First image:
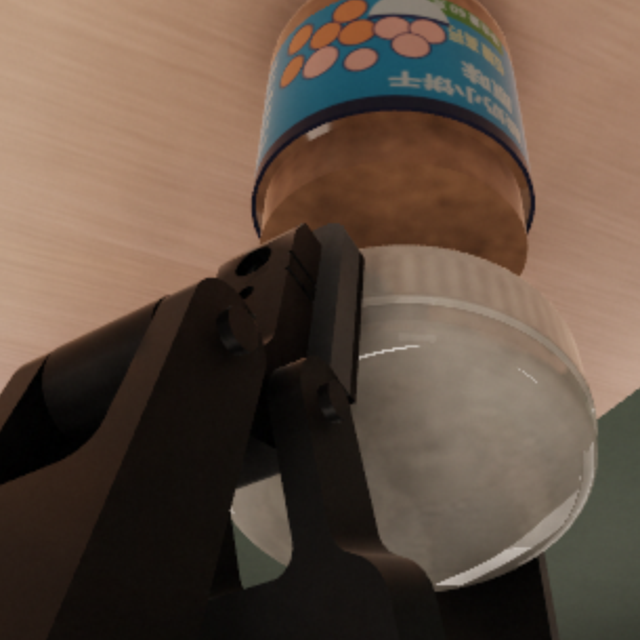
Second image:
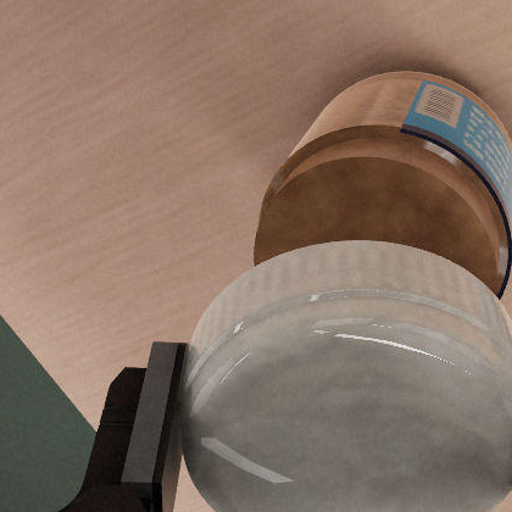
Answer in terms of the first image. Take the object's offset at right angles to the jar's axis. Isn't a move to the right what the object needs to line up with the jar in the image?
No

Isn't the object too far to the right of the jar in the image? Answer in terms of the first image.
Yes

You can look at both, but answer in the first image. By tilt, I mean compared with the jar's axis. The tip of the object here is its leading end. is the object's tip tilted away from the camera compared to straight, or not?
yes

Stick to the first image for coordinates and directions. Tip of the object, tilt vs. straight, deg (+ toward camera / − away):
-16°

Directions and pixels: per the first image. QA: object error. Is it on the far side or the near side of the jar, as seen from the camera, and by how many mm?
Near side, 4.4 mm

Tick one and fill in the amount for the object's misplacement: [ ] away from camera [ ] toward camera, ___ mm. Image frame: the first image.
Toward camera, 4.4 mm

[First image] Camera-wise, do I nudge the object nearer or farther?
farther
